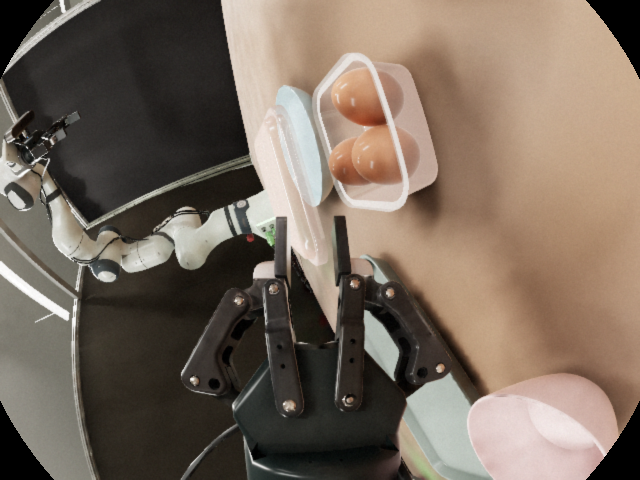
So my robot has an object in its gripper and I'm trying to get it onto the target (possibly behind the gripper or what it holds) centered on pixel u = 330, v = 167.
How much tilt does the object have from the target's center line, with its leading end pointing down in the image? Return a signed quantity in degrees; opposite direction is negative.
0
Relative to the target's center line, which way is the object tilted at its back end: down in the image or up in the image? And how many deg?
0°
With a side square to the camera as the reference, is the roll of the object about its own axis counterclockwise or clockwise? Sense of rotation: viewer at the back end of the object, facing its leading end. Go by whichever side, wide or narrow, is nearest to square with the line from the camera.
Clockwise
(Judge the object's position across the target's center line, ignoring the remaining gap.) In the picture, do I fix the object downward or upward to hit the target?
Fix it upward in the picture.
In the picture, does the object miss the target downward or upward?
It misses downward in the picture.
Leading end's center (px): [290, 186]
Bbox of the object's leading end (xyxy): [262, 93, 334, 273]
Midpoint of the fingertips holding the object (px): [311, 226]
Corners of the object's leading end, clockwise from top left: [284, 93], [334, 273], [294, 238], [262, 132]
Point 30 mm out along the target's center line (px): [293, 178]
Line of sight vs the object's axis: 78°
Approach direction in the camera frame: [0.91, -0.34, 0.24]
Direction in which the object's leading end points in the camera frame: [0.91, -0.34, 0.25]
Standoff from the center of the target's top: 34 mm
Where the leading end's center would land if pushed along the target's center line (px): [332, 173]
